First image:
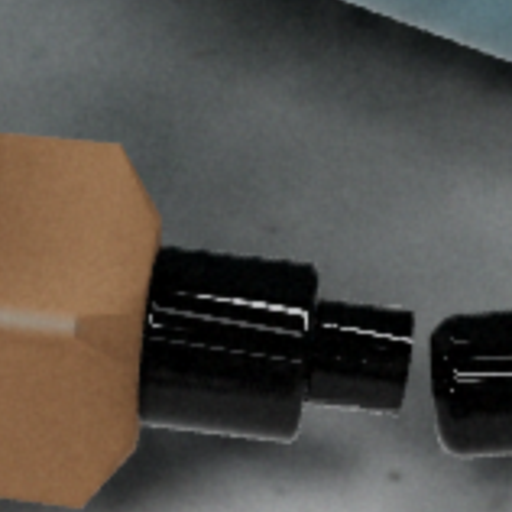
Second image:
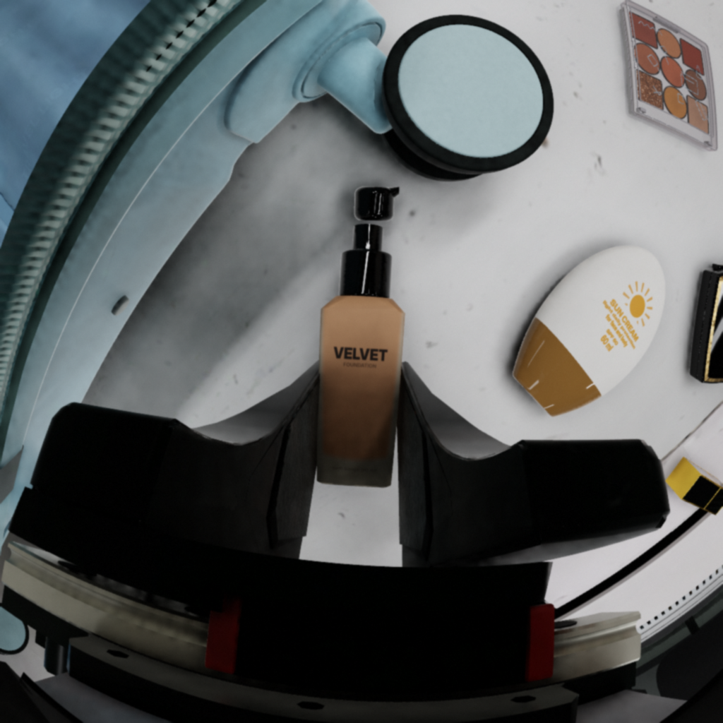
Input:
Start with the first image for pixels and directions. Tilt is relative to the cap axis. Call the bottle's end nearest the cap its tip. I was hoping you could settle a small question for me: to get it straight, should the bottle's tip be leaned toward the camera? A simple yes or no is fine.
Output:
Yes
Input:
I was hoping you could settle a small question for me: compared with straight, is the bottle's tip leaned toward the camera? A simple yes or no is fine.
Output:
No
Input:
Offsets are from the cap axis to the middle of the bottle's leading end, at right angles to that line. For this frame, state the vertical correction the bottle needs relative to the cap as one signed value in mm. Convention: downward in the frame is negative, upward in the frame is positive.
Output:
-2.9 mm
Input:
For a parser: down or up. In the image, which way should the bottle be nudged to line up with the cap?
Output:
down
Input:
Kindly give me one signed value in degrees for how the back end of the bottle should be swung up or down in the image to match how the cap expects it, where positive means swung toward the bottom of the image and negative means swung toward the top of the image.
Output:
+12°
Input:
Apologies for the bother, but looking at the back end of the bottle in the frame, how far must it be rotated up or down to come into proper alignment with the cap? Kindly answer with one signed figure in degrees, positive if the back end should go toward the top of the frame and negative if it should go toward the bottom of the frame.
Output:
-12°
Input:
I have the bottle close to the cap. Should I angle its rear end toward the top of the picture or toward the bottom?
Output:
Bottom
